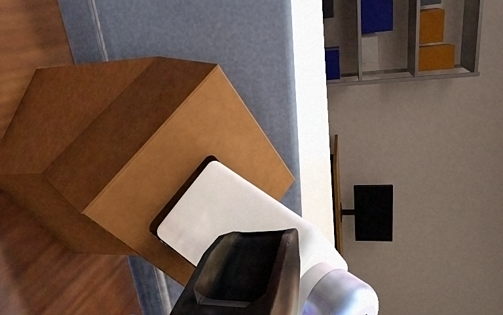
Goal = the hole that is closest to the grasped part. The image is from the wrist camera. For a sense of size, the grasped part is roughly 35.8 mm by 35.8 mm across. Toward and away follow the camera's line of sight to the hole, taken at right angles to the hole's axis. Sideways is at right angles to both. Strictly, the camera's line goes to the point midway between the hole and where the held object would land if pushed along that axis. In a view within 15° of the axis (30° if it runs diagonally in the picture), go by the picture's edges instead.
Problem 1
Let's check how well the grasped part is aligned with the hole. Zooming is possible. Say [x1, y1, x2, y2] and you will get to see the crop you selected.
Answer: [130, 15, 430, 315]
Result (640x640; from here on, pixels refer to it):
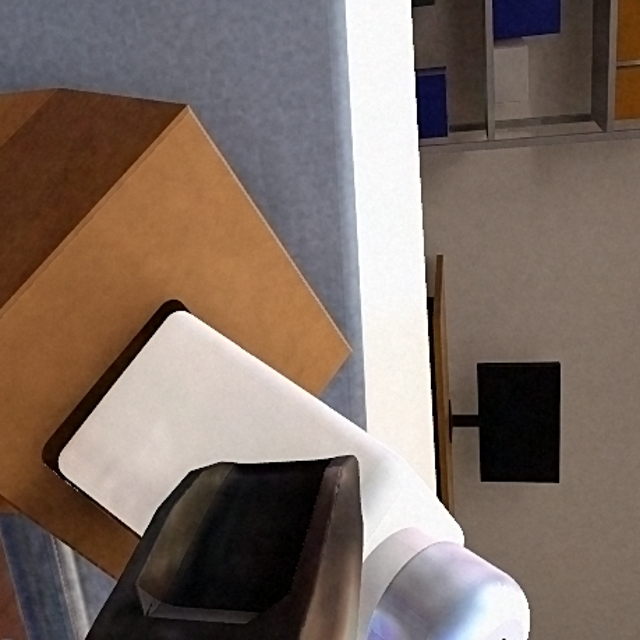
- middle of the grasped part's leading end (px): (167, 424)
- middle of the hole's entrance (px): (162, 427)

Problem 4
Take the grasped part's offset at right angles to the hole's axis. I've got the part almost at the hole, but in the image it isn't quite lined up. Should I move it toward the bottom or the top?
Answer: bottom

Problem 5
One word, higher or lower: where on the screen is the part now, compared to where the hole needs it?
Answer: higher

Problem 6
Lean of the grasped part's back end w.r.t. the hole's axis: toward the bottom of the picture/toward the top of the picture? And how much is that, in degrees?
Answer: 3.2° down

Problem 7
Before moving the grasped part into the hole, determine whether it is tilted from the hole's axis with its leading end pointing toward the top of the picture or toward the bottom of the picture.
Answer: up

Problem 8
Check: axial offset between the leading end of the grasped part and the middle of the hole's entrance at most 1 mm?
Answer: yes
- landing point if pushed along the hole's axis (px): (164, 423)

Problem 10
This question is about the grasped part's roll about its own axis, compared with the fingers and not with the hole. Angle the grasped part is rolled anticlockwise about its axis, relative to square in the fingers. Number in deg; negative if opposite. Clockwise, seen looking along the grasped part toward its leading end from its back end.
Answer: +6.3
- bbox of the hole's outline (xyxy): [33, 291, 266, 552]

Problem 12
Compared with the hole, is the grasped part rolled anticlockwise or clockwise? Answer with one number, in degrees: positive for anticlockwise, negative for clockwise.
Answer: +3.9

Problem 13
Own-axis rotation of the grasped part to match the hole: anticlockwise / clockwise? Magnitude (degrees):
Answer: 3.9° clockwise
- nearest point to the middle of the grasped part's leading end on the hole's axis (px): (165, 429)

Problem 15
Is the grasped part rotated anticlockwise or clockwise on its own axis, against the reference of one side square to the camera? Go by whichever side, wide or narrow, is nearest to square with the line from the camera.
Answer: clockwise
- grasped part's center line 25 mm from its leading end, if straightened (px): (251, 476)
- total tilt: 3.2°
